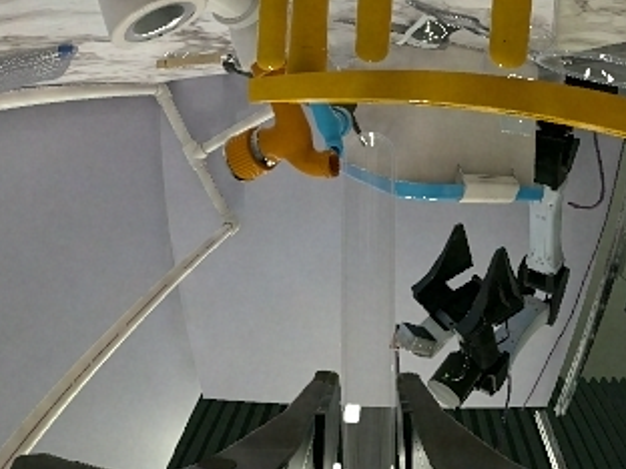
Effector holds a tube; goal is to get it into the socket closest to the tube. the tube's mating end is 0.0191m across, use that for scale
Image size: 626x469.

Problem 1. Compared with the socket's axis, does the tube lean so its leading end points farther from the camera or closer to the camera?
Farther
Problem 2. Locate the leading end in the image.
(369, 133)
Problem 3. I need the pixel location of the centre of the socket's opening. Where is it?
(353, 100)
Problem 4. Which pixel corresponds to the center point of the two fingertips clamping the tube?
(367, 363)
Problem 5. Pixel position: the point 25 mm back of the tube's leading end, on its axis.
(368, 197)
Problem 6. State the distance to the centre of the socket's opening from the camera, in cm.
15.6 cm
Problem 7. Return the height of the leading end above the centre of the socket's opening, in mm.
12
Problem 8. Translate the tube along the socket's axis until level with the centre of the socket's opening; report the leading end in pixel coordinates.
(371, 101)
